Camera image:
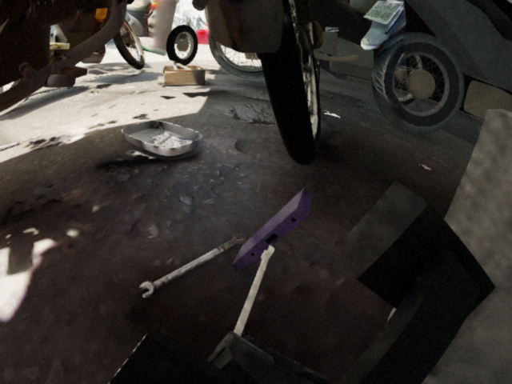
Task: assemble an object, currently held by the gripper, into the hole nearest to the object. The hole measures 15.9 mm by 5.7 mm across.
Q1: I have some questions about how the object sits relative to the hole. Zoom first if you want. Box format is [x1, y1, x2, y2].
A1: [230, 210, 330, 310]
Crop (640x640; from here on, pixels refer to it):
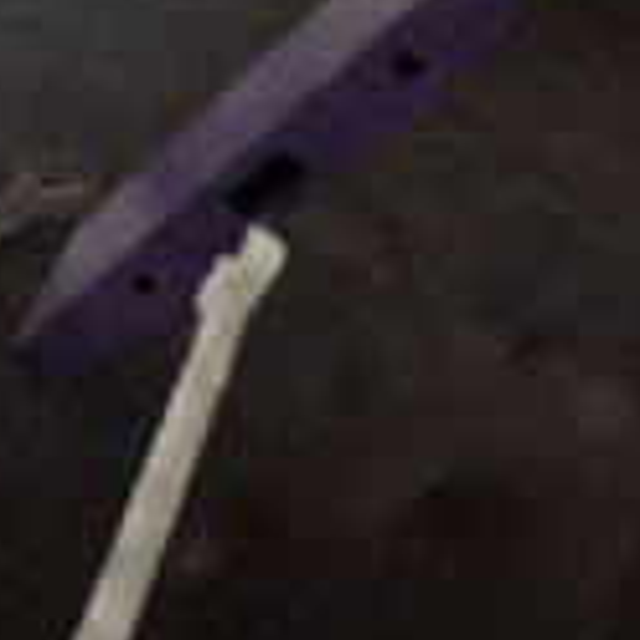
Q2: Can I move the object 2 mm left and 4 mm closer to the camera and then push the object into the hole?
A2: Not yet. That move goes the wrong way. Swing the object's rear end 7.1 deg farther from the camera, pivoting on its leading end. Turn it 3.8 deg clockwise, as seen from its rear end. Shift the object 2 mm left and 4 mm farther from the camera. Then guide it straight in.
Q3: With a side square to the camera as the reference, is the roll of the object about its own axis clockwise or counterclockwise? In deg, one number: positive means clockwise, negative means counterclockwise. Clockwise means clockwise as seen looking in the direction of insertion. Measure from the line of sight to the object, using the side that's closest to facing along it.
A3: 19.6
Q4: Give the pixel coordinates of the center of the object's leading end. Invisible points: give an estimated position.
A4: (251, 248)
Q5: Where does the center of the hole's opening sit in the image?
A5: (265, 185)
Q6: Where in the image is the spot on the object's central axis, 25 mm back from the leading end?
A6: (213, 350)
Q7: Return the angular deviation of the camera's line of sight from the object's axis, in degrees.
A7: 37.1
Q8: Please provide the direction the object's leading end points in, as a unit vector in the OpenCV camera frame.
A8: [0.25, -0.38, 0.89]
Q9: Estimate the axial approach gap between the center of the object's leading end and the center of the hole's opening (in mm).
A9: 18
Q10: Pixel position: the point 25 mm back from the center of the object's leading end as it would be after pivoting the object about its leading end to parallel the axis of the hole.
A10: (201, 362)
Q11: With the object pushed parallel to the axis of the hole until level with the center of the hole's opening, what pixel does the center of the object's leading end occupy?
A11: (282, 174)
